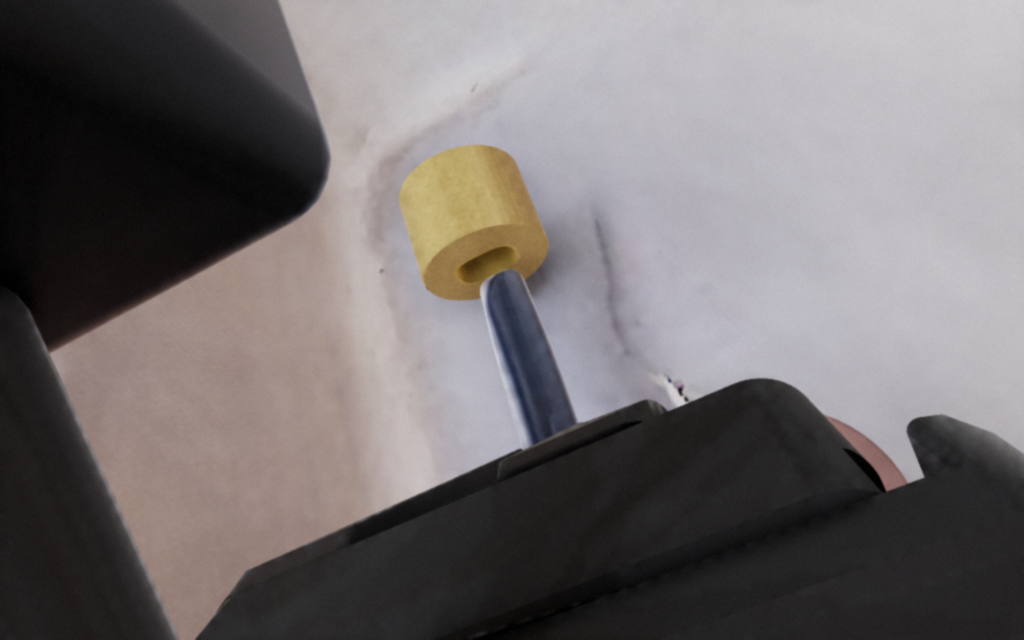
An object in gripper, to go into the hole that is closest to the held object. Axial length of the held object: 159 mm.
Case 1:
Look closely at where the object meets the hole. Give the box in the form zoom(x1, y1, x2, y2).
zoom(380, 220, 640, 480)
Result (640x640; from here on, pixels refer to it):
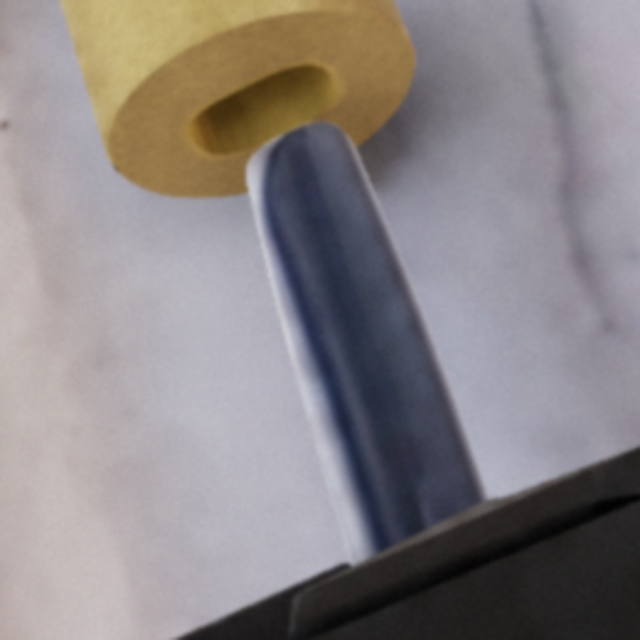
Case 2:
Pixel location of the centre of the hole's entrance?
[263, 111]
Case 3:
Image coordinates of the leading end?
[293, 140]
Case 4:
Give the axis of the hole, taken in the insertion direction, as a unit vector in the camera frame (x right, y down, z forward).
[-0.31, -0.85, 0.43]
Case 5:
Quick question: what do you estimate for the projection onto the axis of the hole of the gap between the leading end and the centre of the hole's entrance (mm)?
6
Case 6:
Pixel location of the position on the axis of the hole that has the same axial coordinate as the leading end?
[280, 156]
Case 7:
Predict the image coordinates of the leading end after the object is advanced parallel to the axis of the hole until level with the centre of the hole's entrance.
[276, 95]
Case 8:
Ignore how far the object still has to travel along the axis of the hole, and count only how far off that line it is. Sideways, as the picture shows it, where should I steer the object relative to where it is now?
Further left
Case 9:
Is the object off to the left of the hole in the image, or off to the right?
It's off to the right.
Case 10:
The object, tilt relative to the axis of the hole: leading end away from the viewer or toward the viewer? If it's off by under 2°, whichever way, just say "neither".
away
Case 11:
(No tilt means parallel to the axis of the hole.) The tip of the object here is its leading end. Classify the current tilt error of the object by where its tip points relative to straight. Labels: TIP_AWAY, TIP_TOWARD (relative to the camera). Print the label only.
TIP_AWAY
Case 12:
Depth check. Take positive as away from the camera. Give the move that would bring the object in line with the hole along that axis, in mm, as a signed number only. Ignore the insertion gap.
+2
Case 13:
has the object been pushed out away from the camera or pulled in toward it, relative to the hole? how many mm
pulled in toward the camera, 2 mm
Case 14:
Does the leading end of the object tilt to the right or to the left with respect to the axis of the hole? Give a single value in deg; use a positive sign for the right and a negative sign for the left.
1
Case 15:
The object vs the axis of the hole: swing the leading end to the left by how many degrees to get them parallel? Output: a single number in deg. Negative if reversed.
1
